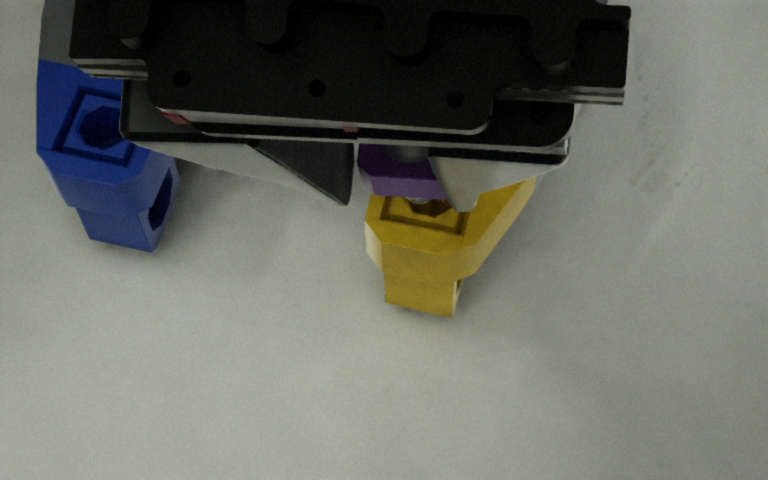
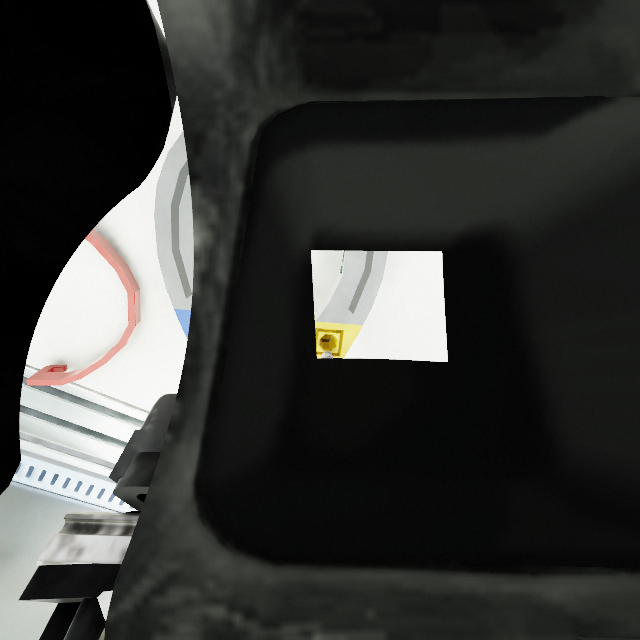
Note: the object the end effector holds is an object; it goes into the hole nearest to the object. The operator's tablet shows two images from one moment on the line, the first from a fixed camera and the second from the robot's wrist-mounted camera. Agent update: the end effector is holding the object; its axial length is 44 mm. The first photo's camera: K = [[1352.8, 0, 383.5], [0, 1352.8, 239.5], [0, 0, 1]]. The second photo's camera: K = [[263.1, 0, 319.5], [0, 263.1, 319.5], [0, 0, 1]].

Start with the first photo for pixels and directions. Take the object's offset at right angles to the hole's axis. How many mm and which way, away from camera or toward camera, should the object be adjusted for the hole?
4.8 mm away from the camera.
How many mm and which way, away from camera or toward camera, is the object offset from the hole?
4.8 mm toward the camera.
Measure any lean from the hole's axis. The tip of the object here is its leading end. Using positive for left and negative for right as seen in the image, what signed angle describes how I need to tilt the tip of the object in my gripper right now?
3.5°
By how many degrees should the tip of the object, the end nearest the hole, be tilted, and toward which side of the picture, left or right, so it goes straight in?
3.5° to the left
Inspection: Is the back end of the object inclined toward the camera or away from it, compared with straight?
The back end is inclined 8.1° toward the camera.
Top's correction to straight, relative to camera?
8.1° away from the camera.
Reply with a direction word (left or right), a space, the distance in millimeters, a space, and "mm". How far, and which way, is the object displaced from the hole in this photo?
left 2.2 mm
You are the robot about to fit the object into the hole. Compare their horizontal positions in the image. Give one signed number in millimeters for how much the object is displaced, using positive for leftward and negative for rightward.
+2.2 mm
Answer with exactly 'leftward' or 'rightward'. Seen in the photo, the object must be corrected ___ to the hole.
rightward
